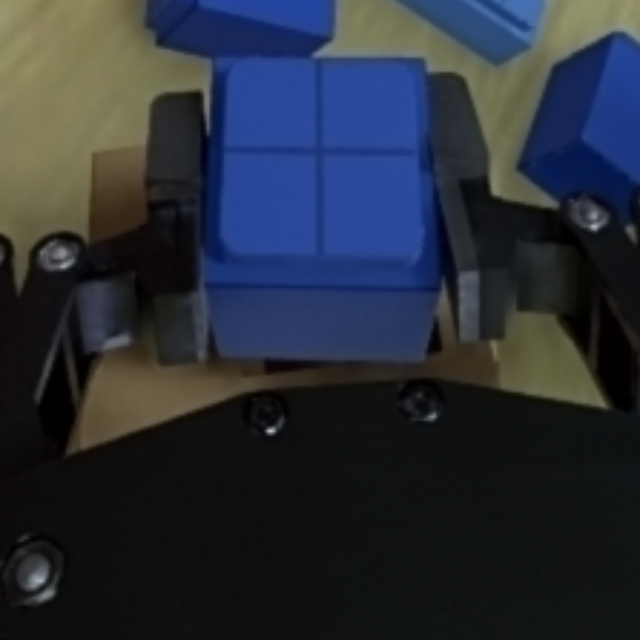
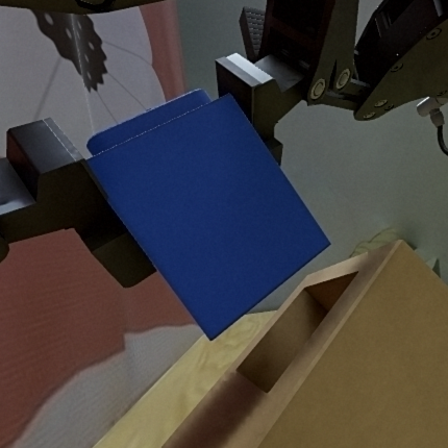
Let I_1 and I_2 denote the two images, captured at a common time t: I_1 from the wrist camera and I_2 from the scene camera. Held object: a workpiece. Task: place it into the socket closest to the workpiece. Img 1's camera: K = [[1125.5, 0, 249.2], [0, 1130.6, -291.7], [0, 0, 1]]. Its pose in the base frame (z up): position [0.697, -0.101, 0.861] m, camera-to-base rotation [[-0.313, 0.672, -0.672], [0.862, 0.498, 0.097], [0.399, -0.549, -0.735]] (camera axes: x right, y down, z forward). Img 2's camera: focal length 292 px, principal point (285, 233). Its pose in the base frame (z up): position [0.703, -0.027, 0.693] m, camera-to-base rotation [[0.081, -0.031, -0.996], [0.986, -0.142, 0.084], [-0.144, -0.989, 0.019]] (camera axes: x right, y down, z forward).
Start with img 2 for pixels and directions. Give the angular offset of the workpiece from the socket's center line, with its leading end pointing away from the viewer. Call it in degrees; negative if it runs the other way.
5
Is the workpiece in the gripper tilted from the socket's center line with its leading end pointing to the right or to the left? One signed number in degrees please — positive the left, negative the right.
9
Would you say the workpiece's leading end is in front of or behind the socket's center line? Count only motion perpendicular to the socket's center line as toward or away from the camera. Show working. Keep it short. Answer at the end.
Img 2: leading end at (257, 285), socket at (291, 325)
Img 1: leading end at (319, 250), socket at (330, 259)
Let g be the gap along the axis, d the offset away from img 2's camera, and s the offset to the right in img 2
s ≈ 1.0 mm
In img 2 it looks 12.6 mm out along the axis: 0.97 g + 0.26 d = 12.6
In img 1 it looks 1.8 mm out along the axis: 0.4 g + 0.81 d - 0.43 s = 1.8
Solving: g = 14.1 mm, d = -4.2 mm
Answer: In front
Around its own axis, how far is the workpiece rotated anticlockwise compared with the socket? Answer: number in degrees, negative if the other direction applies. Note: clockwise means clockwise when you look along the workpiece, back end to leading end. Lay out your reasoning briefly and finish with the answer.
Across its leading end, its midline runs from (203, 327) to (303, 249)
Matched to the socket, that would run from (204, 328) to (301, 249)
So it's rolled about 6° clockwise
Answer: -6
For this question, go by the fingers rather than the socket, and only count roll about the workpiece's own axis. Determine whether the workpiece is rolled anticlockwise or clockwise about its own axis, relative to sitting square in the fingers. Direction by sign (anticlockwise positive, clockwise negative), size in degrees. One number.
-5
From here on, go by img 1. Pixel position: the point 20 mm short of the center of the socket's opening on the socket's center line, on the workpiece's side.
(312, 207)
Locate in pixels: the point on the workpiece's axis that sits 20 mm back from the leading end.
(319, 209)
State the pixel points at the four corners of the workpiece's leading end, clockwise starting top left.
(227, 150), (411, 153), (424, 362), (218, 357)
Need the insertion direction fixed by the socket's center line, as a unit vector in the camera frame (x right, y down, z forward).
[0.19, 0.74, 0.65]
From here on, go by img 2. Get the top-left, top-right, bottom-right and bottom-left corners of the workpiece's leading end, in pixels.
(198, 318), (283, 253), (332, 243), (210, 342)
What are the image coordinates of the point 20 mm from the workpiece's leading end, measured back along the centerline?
(210, 219)
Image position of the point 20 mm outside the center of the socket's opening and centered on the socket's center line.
(238, 271)
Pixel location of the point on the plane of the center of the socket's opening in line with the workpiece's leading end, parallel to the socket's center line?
(297, 325)
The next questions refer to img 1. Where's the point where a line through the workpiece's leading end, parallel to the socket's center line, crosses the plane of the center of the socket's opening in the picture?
(332, 285)
